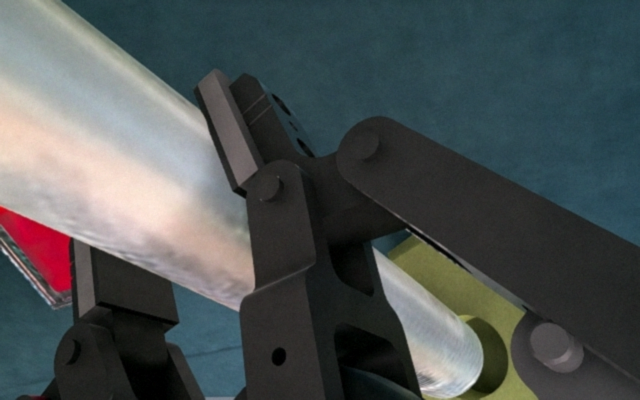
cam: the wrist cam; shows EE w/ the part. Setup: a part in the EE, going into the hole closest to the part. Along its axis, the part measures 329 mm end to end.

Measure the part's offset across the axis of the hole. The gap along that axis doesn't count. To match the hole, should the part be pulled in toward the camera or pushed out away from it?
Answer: Pulled in
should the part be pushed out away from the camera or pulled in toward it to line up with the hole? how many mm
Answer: pulled in toward the camera, 4 mm
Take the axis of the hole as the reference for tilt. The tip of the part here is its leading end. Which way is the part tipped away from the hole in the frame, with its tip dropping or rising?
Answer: dropping
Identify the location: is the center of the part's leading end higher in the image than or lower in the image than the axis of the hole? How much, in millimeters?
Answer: higher, 1 mm
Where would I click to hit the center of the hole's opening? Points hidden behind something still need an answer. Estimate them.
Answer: (466, 357)
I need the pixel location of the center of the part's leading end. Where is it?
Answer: (445, 358)
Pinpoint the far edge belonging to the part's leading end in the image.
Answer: (410, 362)
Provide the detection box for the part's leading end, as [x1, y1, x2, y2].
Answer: [410, 320, 484, 398]
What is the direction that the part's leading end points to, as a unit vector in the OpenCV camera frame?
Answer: [0.57, 0.45, 0.69]
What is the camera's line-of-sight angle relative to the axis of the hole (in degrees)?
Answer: 21°
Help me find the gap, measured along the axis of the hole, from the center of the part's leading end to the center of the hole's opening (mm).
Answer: 14 mm
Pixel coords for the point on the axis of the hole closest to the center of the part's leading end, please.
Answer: (455, 358)
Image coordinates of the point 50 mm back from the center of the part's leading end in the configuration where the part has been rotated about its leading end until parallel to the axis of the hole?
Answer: (392, 365)
